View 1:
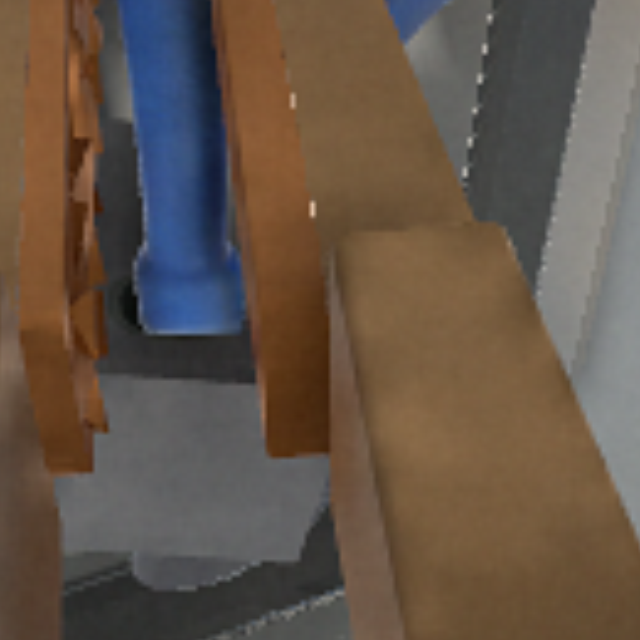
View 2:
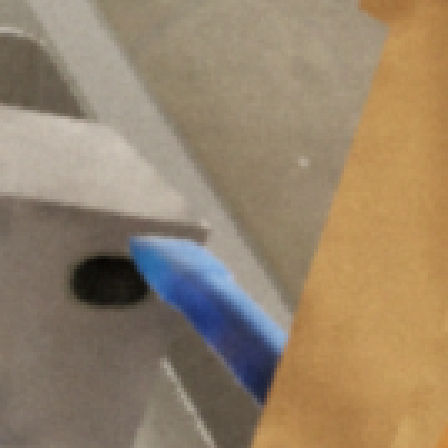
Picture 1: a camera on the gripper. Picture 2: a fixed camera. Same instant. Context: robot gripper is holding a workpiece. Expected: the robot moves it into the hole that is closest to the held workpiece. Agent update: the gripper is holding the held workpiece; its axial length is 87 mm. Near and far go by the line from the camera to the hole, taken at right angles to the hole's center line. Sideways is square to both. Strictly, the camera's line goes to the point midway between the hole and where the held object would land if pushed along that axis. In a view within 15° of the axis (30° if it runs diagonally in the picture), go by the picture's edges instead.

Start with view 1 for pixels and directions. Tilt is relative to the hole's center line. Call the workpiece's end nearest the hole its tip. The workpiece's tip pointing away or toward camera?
toward
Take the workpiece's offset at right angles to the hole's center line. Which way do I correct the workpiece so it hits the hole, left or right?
left
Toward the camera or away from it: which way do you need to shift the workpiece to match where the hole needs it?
Away
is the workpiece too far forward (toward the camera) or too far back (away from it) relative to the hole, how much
too far forward, 7 mm
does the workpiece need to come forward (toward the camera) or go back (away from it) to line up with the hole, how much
back, 7 mm
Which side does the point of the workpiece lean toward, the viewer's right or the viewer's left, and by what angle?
The viewer's right, 12.8°
